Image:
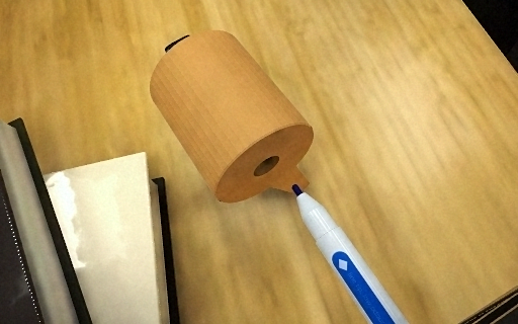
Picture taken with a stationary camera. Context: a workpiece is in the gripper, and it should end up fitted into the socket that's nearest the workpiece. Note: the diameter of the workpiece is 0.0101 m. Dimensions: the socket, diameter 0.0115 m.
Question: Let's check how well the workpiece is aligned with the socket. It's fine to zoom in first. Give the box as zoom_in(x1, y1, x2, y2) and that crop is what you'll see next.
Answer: zoom_in(200, 80, 380, 260)
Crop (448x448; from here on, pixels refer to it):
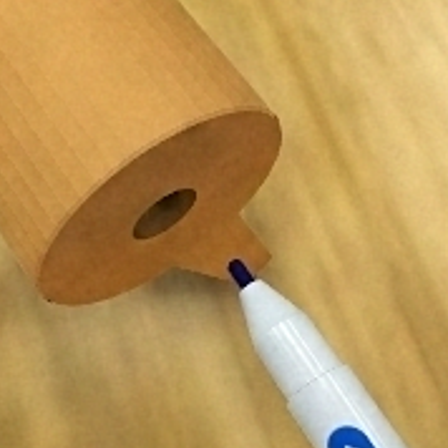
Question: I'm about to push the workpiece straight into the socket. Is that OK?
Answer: No. Tilt the workpiece's rear end 3° right and 3° away from the camera, pivoting on its leading end. Move the workpiece 3.8 mm left and 1.7 mm towards the camera. Then slide it straight in.
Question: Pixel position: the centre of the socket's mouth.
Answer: (164, 214)
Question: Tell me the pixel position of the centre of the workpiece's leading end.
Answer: (232, 261)
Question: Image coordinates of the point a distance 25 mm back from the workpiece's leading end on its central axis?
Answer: (330, 404)
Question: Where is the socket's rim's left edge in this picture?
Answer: (134, 237)
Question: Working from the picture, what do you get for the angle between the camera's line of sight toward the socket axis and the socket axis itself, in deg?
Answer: 68°
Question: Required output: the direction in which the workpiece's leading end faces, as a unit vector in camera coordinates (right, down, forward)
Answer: [-0.49, -0.75, 0.44]
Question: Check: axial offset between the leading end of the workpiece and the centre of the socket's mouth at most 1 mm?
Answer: No
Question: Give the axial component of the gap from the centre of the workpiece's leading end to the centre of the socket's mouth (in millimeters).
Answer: 11.7 mm
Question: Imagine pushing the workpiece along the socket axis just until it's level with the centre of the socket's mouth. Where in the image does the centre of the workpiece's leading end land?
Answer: (187, 202)
